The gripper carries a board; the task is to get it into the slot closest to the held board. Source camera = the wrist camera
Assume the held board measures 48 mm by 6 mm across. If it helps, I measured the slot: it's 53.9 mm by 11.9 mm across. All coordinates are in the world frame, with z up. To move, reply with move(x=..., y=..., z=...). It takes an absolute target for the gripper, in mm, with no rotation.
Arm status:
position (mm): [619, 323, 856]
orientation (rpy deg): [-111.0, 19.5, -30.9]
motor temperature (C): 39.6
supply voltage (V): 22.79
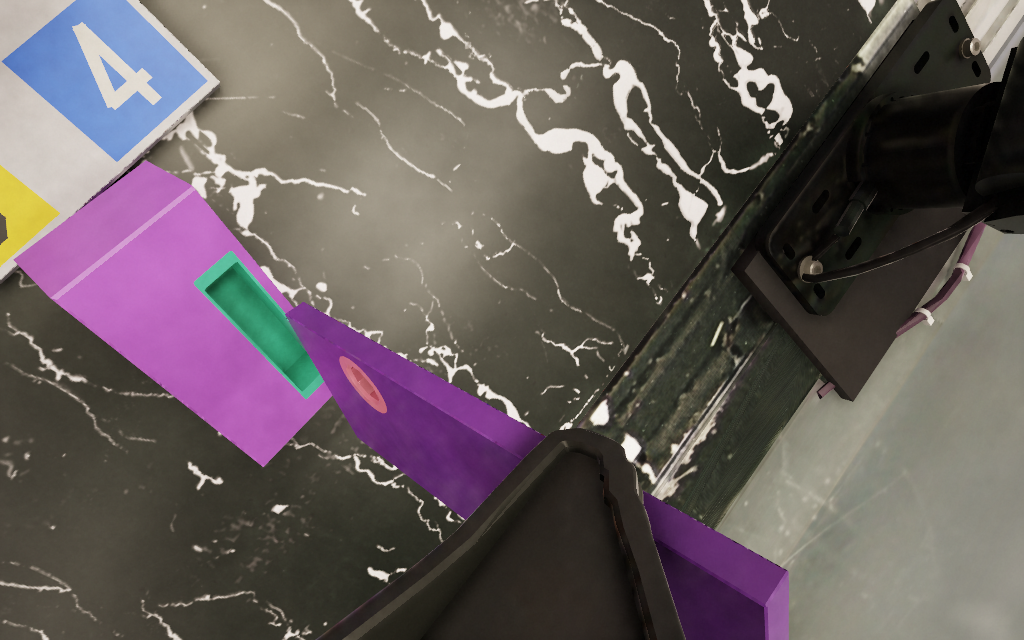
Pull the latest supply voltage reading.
22.79 V

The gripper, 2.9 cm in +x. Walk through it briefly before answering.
Now at [619, 323, 856]
Move by [29, 0, 0]
x: 619 + 29 = 648
y: 323 + 0 = 323
z: 856 + 0 = 856
Answer: move(x=648, y=323, z=856)
